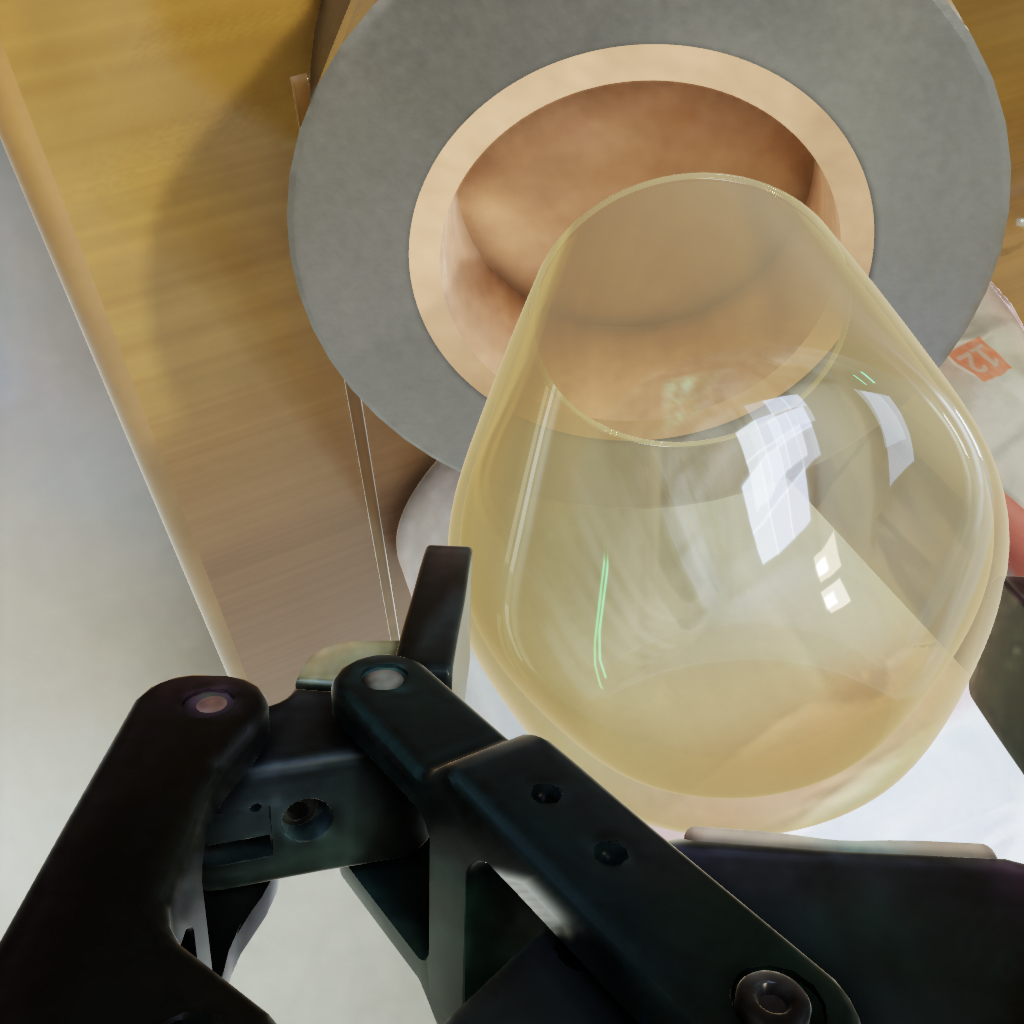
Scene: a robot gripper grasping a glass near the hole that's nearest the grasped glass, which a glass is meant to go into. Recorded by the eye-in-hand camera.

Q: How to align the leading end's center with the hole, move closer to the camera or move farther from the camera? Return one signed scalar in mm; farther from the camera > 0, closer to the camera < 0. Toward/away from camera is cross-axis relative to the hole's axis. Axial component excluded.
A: -10.2
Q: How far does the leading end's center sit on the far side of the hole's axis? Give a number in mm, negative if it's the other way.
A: 10.2
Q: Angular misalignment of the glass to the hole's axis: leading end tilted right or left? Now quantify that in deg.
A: Left, 1°
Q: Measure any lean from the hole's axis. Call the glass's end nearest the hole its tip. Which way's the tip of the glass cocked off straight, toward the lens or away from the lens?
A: Away
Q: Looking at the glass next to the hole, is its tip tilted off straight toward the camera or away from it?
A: Its tip is tilted off away from the camera.
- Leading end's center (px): (686, 322)
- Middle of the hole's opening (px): (636, 274)
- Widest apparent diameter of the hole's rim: 402 px
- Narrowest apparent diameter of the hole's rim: 338 px
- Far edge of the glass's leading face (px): (694, 444)
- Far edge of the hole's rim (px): (650, 420)
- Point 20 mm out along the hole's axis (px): (639, 332)
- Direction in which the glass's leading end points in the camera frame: [0.05, -0.69, 0.73]
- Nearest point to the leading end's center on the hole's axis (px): (636, 288)
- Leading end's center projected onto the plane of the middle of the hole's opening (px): (685, 308)
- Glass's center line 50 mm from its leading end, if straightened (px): (703, 488)
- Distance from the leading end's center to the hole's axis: 14.3 mm
